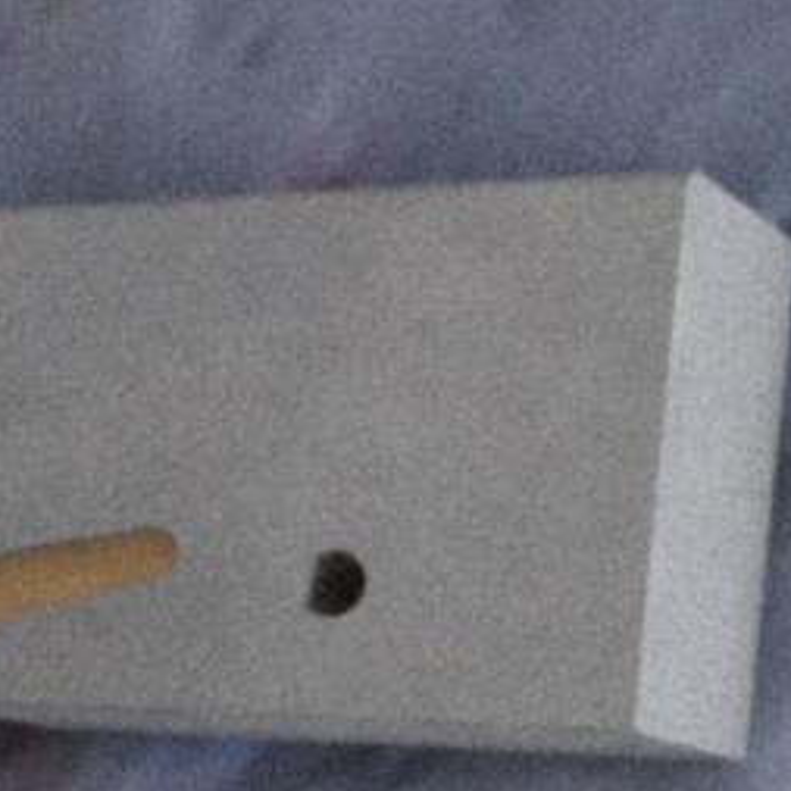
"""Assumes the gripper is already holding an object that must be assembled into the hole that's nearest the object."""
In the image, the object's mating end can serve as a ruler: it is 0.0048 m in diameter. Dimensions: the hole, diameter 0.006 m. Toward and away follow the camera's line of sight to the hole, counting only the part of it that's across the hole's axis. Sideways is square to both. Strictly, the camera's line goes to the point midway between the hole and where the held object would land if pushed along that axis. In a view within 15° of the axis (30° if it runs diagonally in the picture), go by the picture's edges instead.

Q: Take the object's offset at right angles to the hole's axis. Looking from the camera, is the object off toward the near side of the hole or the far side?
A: Far side

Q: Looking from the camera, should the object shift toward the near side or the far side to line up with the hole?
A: Near side

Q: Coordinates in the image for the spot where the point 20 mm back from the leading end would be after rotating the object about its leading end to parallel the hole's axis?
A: (57, 521)

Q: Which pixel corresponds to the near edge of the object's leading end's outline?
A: (183, 559)

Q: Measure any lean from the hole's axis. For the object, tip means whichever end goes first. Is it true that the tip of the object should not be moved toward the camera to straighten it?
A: No

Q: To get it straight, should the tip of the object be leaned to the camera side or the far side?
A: Lean it 7° to the camera side.

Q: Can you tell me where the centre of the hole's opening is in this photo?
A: (330, 583)

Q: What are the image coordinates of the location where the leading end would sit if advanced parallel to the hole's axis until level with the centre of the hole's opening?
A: (300, 595)

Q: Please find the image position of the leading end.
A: (157, 551)

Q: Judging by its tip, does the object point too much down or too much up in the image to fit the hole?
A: up

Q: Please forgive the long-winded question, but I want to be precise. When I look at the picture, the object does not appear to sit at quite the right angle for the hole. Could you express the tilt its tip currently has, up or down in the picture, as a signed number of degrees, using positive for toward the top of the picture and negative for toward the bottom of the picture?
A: +9°

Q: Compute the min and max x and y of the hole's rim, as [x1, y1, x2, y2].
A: [296, 550, 365, 617]

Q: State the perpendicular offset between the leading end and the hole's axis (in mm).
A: 3
